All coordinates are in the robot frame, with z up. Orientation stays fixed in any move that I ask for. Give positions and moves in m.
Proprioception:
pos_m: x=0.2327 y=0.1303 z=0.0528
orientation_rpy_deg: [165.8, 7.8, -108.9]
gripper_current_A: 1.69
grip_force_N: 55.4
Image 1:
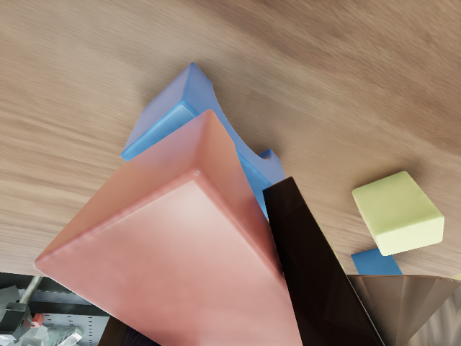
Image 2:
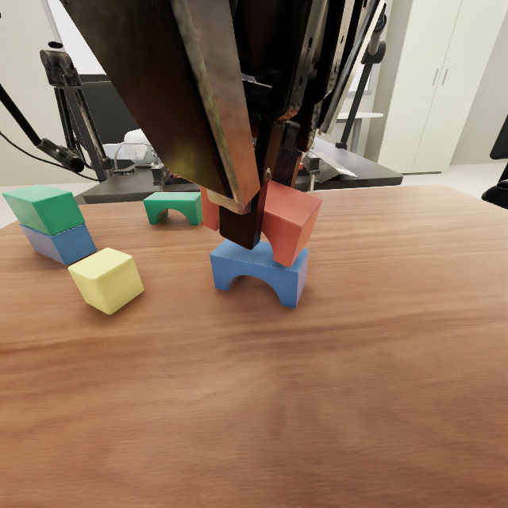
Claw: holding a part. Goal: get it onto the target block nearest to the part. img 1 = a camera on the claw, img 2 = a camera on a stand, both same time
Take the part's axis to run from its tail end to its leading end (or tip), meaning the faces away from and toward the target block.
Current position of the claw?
x=0.2327 y=0.1303 z=0.0528
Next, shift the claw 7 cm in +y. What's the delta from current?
x=0.0000 y=0.0700 z=0.0000
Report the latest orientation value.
[165.8, 7.8, -108.9]
